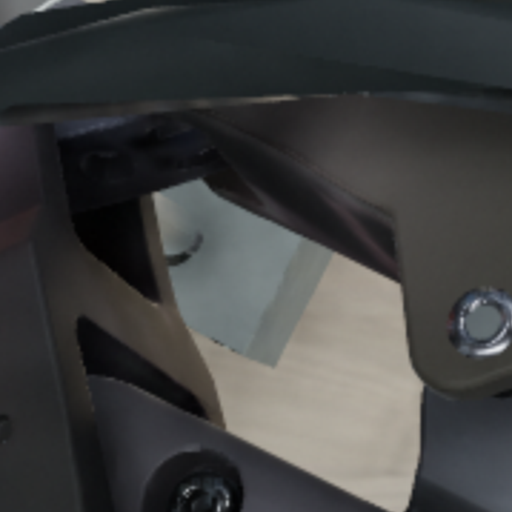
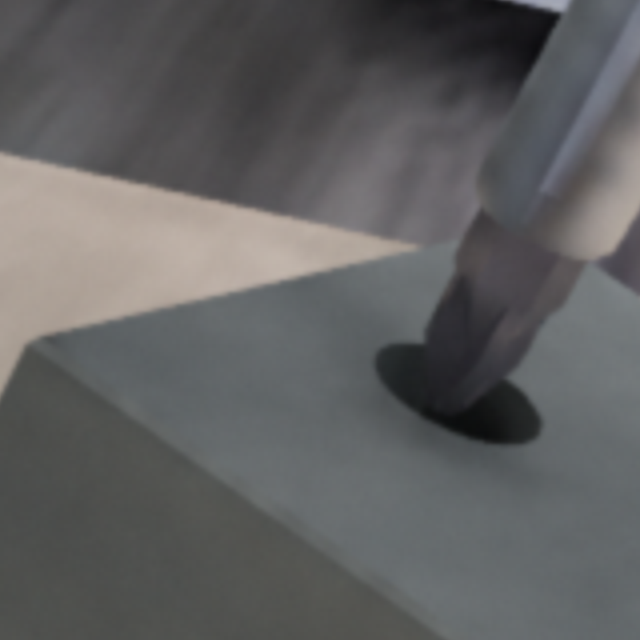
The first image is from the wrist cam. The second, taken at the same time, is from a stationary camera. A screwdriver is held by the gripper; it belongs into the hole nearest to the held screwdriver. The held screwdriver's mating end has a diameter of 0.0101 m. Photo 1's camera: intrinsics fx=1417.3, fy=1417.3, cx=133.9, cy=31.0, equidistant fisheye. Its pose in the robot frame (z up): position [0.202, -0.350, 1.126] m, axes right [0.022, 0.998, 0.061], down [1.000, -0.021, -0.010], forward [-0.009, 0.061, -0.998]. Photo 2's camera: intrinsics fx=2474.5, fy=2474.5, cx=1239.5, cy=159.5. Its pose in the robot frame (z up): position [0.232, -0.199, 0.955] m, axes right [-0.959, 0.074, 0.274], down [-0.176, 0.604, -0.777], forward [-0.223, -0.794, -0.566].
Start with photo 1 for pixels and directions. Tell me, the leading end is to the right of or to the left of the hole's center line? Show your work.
Leading end at [195, 243], hole at [169, 238]
Gap along the axis ≈ 1.3 mm
Pushed straight in, it lands at [197, 244]
Its miss has a component of 27.4 px to the right
Scale that way ≈ 4.67 px/mm
Offset = 27.4 / 4.67 = 5.9 mm
So: Right

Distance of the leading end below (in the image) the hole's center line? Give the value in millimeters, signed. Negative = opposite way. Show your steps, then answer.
Leading end at [195, 243], hole at [169, 238]
Gap along the axis ≈ 1.3 mm
Pushed straight in, it lands at [197, 244]
Its miss has a component of 6.9 px toward the bottom of the picture
Scale that way ≈ 4.72 px/mm
Offset = 6.9 / 4.72 = 1.5 mm
So: +1.5

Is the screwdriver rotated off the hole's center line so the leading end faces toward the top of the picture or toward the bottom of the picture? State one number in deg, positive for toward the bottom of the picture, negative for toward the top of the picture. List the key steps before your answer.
Leading end at [195, 243]
10 mm back along its center line: [180, 234]
If it were straight, that would be at [184, 235]
The difference has a component of 0.7 px toward the top of the picture
At about 4.91 px/mm, that's 0.7 / 4.91 = 0.1 mm
Its rear end leans asin(0.1 / 10) = 1° that way, so its leading end points toward the bottom of the picture
So: +1

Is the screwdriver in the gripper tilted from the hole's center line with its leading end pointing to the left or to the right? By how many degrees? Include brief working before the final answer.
Leading end at [195, 243]
10 mm back along its center line: [180, 234]
If it were straight, that would be at [184, 235]
The difference has a component of 4.4 px to the left
At about 4.86 px/mm, that's 4.4 / 4.86 = 0.9 mm
Its rear end leans asin(0.9 / 10) = 5° that way, so its leading end points to the right
So: Right, 5 degrees
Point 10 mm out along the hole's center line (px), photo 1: [157, 230]
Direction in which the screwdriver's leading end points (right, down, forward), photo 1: [0.36, 0.30, 0.88]
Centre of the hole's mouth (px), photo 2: [459, 393]
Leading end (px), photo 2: [440, 406]
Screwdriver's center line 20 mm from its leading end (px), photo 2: [585, 141]
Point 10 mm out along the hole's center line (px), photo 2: [526, 269]
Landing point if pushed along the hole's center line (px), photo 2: [431, 422]
